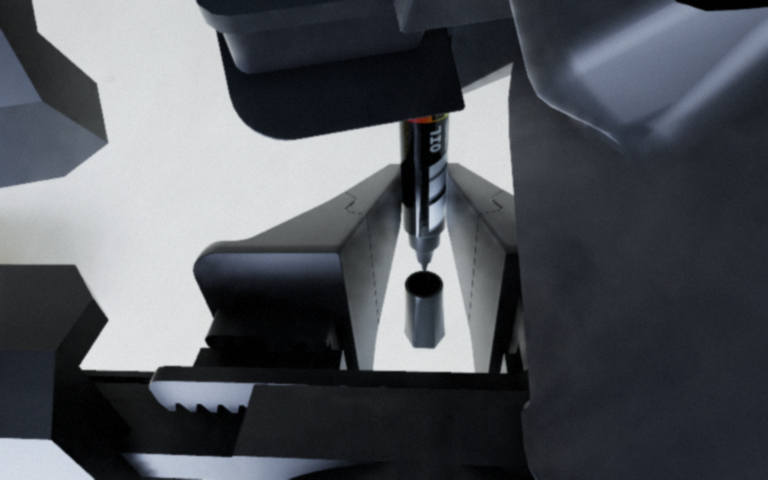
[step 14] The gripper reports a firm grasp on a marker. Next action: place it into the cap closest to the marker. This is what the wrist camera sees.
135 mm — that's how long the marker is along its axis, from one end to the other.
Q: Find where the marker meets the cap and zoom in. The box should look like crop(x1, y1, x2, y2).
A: crop(360, 200, 480, 320)
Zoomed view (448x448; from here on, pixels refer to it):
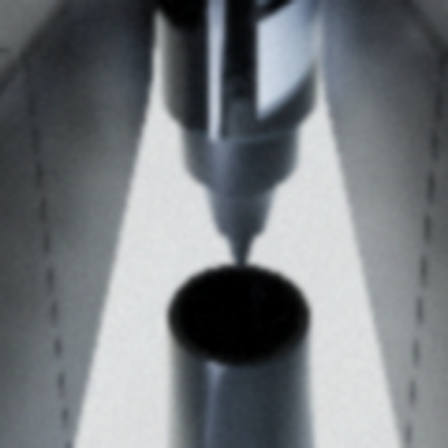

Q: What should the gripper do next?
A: It's lined up and straight, so guide it straight in.
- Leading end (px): (240, 264)
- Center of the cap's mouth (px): (238, 313)
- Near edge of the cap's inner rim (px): (239, 359)
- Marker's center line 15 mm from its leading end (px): (240, 154)
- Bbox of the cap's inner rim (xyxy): [177, 270, 299, 358]
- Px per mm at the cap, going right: 9.9
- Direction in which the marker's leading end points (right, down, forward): [0.06, 0.74, 0.67]
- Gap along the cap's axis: 5.4 mm
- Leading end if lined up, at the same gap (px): (238, 276)
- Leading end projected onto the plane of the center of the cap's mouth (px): (241, 302)
